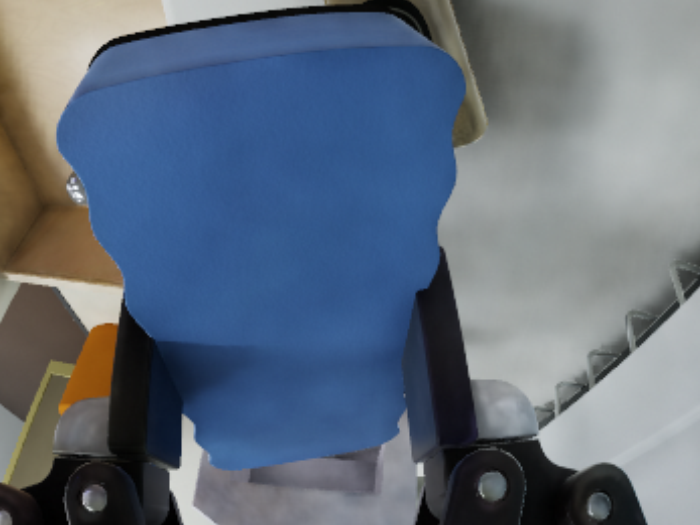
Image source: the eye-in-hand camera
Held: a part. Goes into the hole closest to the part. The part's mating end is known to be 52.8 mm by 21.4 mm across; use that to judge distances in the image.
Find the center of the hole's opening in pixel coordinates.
[307, 458]
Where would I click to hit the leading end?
[302, 427]
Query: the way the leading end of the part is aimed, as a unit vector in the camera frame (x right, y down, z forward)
[0.08, 0.66, 0.75]
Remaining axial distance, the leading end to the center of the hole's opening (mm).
Hard to tell from this far: about 22 to 40 mm. A closer look would settle it.
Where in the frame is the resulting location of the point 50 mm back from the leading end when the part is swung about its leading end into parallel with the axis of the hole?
[287, 338]
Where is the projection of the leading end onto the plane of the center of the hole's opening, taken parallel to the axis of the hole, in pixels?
[307, 459]
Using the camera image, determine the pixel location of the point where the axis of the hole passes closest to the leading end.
[302, 426]
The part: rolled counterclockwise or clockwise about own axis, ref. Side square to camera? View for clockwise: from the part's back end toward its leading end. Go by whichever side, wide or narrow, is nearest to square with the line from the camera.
counterclockwise
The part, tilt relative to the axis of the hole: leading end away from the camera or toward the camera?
toward
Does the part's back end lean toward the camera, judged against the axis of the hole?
no
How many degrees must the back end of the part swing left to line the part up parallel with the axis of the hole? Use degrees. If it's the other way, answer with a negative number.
+1
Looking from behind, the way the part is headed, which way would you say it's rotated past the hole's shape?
Counterclockwise.
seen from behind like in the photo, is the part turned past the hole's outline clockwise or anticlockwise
anticlockwise
